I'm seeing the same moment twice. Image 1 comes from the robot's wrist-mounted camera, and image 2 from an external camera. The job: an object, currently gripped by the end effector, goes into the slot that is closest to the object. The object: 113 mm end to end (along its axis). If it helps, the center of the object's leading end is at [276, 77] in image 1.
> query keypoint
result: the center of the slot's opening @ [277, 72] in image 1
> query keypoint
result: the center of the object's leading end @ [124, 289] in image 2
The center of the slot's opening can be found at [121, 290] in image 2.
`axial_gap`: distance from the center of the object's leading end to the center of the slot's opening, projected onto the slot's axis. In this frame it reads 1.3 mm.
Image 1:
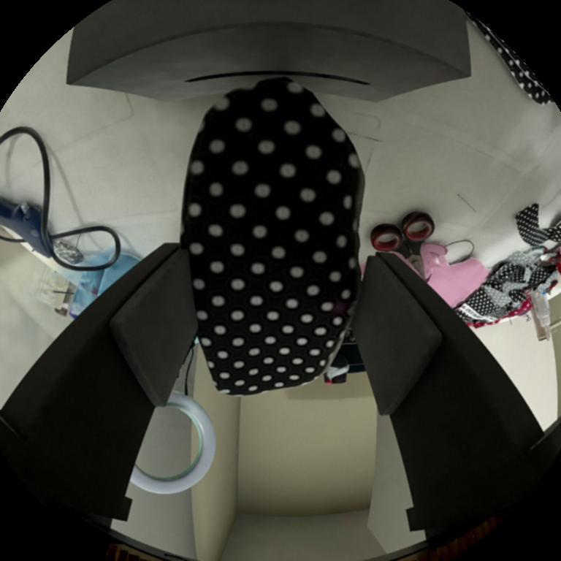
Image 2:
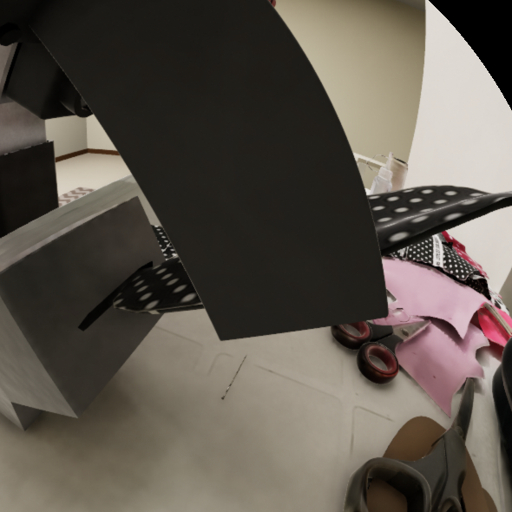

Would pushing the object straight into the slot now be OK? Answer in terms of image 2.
No. Swing the object's back end 5° down in the image and 2° away from the camera, pivoting on its leading end. Then slide it straight in.
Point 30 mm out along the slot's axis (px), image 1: [274, 184]
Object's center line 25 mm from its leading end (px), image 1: [273, 170]
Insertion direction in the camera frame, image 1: [0.02, -0.83, -0.56]
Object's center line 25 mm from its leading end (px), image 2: [186, 270]
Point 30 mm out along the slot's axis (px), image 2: [201, 274]
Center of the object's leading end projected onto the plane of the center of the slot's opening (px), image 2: [121, 290]
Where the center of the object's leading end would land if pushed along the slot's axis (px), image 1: [276, 72]
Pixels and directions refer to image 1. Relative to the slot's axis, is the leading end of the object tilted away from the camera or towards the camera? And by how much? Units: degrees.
5° away
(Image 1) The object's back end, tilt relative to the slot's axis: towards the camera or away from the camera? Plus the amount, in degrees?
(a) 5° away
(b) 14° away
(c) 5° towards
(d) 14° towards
c
